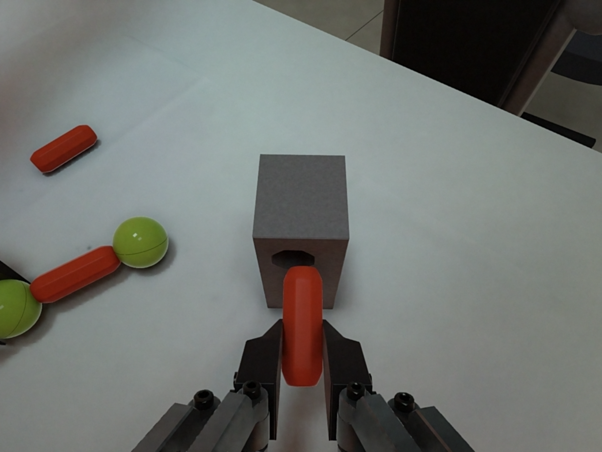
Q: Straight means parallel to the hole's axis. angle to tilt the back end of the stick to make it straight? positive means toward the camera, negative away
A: +12.4°
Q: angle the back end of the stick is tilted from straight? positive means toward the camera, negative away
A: -12.4°
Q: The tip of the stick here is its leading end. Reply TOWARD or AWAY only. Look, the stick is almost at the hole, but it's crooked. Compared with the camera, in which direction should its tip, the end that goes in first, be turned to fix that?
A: AWAY
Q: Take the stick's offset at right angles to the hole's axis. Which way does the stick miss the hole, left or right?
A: right
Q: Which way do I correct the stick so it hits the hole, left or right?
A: left
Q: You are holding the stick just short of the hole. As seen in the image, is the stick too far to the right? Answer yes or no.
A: Yes
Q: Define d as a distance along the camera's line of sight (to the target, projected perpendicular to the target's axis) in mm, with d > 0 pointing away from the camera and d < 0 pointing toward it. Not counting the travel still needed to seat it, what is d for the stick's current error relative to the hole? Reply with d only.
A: -6.1
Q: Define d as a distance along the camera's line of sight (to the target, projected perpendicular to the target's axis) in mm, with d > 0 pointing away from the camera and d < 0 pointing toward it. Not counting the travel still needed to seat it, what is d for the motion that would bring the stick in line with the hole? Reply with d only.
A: 6.1
